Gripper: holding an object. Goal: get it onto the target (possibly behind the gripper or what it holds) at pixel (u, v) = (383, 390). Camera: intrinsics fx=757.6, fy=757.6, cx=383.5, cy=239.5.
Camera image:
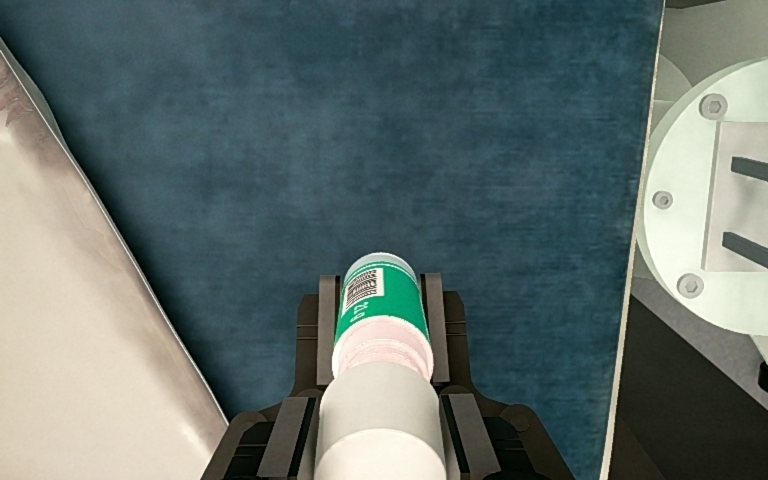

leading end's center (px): [380, 412]
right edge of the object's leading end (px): [440, 410]
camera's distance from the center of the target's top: 18.1 cm
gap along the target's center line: 1.24 cm
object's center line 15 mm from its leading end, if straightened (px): [381, 446]
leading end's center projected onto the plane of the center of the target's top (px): [379, 389]
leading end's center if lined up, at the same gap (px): [384, 413]

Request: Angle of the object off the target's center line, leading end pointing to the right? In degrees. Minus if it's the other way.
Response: 1

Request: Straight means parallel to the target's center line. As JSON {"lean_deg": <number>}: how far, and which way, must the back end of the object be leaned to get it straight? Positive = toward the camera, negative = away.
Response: {"lean_deg": 9}

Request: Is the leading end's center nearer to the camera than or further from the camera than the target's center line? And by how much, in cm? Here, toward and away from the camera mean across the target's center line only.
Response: nearer, 0.03 cm

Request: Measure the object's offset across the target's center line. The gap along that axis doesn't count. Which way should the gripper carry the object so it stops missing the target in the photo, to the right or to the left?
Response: It should carry it to the right.

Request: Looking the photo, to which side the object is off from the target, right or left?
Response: Left
